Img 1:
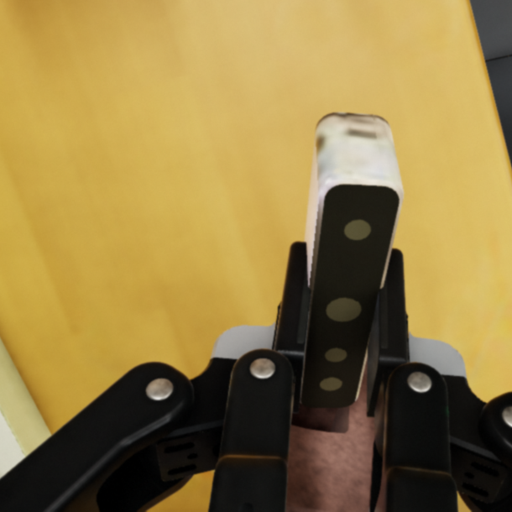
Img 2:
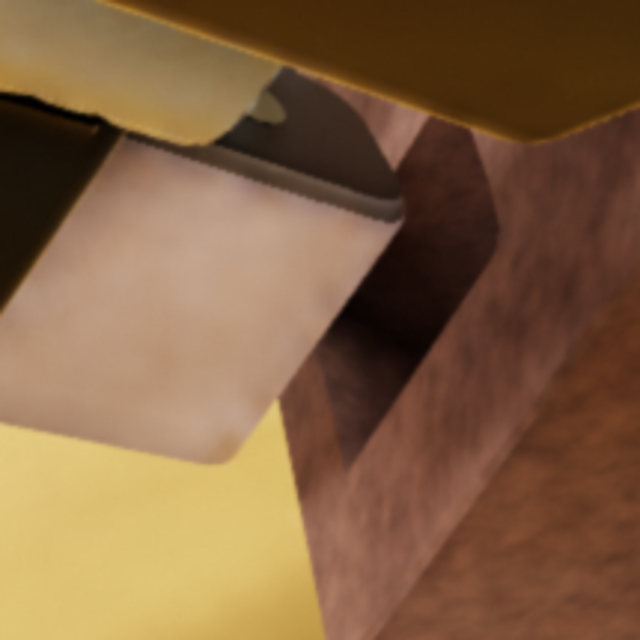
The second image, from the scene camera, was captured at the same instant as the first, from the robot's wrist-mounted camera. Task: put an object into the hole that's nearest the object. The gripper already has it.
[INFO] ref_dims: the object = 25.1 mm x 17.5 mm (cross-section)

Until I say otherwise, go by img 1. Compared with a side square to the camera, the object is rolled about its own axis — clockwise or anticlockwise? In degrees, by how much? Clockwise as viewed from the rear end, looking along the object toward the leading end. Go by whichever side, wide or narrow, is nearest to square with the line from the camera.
anticlockwise, 9.8°
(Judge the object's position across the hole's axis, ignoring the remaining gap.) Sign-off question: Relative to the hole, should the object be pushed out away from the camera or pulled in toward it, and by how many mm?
In toward the camera, 2.4 mm
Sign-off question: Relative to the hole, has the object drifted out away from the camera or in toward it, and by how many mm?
Out away from the camera, 2.4 mm
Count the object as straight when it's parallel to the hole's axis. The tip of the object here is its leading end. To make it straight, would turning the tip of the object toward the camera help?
Yes
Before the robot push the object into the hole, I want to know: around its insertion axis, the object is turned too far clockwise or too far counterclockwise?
Too far counterclockwise
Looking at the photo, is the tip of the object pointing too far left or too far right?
It's pointing too far right.
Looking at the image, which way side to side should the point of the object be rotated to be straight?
Left
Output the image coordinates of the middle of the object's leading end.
(324, 373)
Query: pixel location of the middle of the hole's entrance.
(319, 395)
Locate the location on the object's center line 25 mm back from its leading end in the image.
(332, 318)
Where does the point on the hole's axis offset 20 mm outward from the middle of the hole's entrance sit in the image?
(333, 347)
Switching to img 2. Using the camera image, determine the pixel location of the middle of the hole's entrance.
(399, 275)
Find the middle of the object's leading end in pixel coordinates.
(306, 280)
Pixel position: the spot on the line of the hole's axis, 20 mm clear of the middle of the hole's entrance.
(152, 216)
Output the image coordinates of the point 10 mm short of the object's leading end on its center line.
(193, 247)
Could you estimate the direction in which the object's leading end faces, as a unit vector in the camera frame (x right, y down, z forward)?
[0.70, 0.25, 0.67]
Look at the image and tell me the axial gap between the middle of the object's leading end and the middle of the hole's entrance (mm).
6.7 mm
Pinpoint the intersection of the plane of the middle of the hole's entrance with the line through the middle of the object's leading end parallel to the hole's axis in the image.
(385, 298)
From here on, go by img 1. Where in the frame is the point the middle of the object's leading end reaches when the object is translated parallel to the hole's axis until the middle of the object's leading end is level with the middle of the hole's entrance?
(319, 388)
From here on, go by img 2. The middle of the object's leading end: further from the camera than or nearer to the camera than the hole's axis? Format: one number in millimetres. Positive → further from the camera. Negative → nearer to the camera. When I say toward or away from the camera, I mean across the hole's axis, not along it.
1.5
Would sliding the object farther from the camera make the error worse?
Yes
